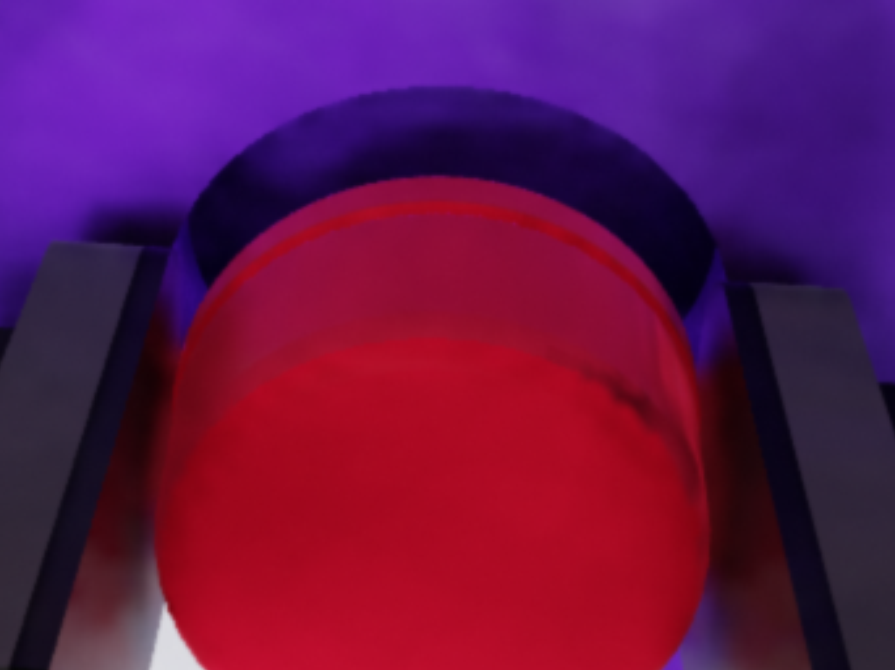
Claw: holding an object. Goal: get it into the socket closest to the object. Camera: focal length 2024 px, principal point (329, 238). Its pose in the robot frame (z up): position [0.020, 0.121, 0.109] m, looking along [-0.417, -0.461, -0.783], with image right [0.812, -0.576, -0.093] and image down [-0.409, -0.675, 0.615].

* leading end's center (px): (434, 408)
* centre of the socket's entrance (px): (442, 325)
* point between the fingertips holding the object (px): (433, 469)
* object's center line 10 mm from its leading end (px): (429, 514)
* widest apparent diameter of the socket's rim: 565 px
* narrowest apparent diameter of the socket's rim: 437 px
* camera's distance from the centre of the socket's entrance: 11.7 cm
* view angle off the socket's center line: 41 degrees
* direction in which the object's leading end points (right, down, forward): [0.07, -0.49, 0.87]
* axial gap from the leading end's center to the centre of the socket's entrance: 3.1 mm
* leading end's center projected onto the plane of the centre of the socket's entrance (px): (437, 372)

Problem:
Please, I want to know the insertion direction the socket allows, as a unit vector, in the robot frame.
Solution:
[0.00, 0.00, -1.00]

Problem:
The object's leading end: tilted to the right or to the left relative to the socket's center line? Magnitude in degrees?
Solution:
1 degree left

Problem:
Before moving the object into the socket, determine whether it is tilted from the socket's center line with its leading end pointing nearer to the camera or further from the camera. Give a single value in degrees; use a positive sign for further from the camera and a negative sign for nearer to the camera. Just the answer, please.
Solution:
+8

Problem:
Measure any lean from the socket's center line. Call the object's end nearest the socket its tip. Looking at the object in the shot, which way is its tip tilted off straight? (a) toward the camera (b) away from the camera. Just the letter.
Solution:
b

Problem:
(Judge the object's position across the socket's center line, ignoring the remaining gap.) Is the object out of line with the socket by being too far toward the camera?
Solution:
No

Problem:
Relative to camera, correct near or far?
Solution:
Near

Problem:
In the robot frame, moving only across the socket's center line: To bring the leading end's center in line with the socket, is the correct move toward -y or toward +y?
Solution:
+y

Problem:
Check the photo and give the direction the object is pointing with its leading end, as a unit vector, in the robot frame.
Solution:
[-0.10, -0.11, -0.99]
